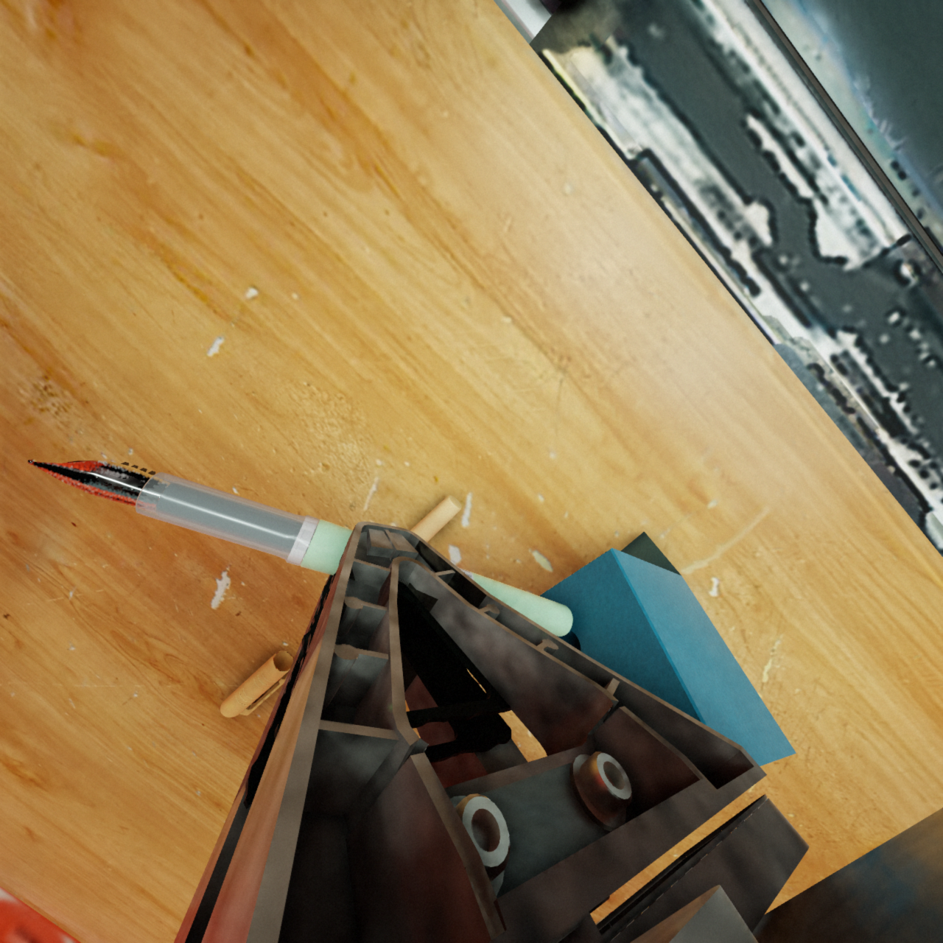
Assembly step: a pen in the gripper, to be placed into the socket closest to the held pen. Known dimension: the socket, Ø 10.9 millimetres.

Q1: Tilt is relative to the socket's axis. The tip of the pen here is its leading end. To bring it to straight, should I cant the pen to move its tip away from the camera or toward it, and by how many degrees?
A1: Tip away from the camera, 12°
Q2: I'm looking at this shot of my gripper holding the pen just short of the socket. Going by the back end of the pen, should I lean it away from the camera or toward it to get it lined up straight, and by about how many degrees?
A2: Toward the camera, 12°
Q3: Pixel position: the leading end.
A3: (563, 621)
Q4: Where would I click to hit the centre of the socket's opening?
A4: (565, 648)
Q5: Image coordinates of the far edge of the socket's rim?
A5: (551, 645)
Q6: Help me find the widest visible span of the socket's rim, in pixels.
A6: 39
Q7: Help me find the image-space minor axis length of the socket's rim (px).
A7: 29
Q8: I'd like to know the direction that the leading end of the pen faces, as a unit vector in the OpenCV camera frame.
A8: [0.86, 0.38, 0.35]
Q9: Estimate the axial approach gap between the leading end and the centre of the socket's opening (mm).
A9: 2.1
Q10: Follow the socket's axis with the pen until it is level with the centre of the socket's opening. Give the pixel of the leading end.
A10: (568, 622)
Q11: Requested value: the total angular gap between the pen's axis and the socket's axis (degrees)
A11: 14
